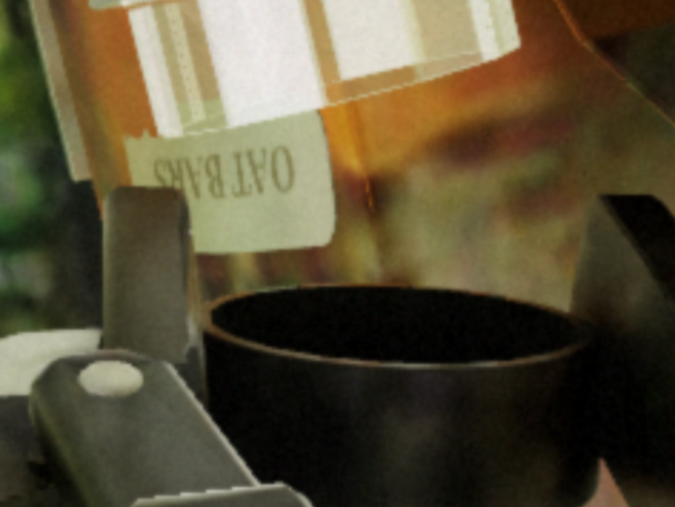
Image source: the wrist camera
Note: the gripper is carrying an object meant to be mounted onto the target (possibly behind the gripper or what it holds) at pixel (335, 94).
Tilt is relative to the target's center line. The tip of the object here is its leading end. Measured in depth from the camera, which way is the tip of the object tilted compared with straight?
Toward the camera

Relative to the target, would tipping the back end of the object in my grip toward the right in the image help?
Yes

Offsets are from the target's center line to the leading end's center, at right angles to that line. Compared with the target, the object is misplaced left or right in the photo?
Right

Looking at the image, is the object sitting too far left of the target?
No

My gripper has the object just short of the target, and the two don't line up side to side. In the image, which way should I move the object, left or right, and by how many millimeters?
Left, 0.6 mm
